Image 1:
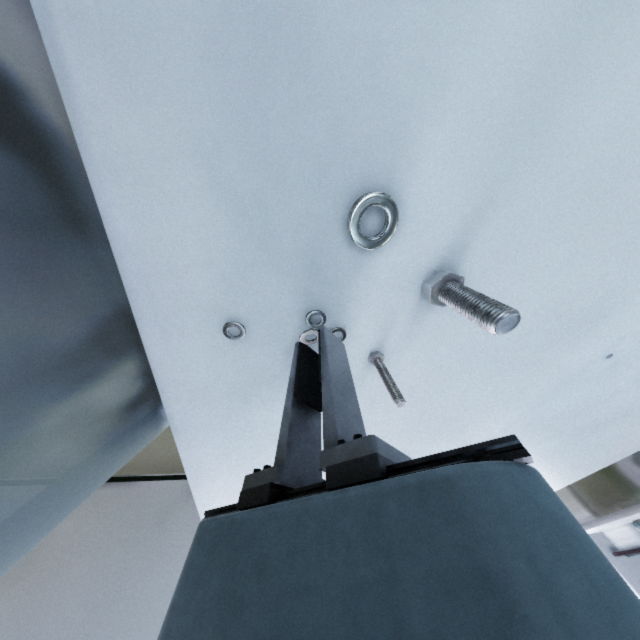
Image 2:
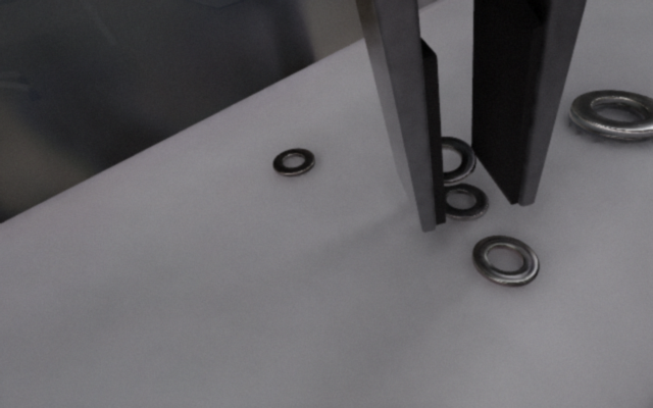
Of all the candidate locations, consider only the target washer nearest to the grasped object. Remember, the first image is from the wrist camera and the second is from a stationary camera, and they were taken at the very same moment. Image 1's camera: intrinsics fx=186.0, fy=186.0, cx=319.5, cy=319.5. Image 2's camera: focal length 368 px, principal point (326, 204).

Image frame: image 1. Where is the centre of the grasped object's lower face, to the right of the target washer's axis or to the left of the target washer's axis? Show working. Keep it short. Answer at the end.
Leading end at (310, 336), target washer at (315, 320)
Gap along the axis ≈ 18.5 mm
Pushed straight on, it lands at (309, 324)
Its miss has a component of 7.3 px to the left
Scale that way ≈ 1.07 px/mm
Offset = 7.3 / 1.07 = 6.8 mm
So: Left

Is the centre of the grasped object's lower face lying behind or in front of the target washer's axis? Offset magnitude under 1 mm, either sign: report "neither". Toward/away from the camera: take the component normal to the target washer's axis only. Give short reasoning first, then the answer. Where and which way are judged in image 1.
Image 1: leading end at (310, 336), target washer at (315, 320)
Image 2: leading end at (445, 162), target washer at (461, 199)
Let g be the gap along the axis, d the offset away from image 1's camera, and s the offset to the right in image 1
s ≈ -6.8 mm
In image 1 it looks 12.6 mm out along the axis: 0.53 g + 0.85 d + 0.03 s = 12.6
In image 2 it looks 11.7 mm out along the axis: 0.74 g - 0.67 d - 0.07 s = 11.7
Solving: g = 18.4 mm, d = 3.6 mm
So: Behind

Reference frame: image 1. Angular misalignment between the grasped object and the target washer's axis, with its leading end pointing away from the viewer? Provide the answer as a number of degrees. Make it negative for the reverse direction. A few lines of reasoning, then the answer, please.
Leading end at (310, 336)
10 mm back along its center line: (312, 345)
If it were straight, that would be at (311, 343)
The difference has a component of 2.9 px away from the viewer
At about 0.96 px/mm, that's 2.9 / 0.96 = 3.0 mm
Its back end leans asin(3.0 / 10) = 17° that way, so its leading end points toward the viewer
So: -17

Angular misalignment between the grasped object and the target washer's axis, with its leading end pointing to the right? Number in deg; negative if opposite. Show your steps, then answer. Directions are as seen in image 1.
Leading end at (310, 336)
10 mm back along its center line: (312, 345)
If it were straight, that would be at (311, 343)
The difference has a component of 0.4 px to the right
At about 1.23 px/mm, that's 0.4 / 1.23 = 0.3 mm
Its back end leans asin(0.3 / 10) = 2° that way, so its leading end points to the left
So: -2
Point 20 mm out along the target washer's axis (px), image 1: (318, 332)
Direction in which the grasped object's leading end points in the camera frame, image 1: [-0.18, -0.74, 0.65]
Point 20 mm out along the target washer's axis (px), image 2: (468, 155)
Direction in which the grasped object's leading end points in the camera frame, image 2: [0.22, 0.49, 0.85]
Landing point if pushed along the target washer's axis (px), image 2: (440, 201)

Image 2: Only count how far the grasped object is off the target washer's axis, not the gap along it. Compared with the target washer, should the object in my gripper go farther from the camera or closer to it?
It should go farther from the camera.

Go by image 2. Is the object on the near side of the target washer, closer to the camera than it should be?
Yes
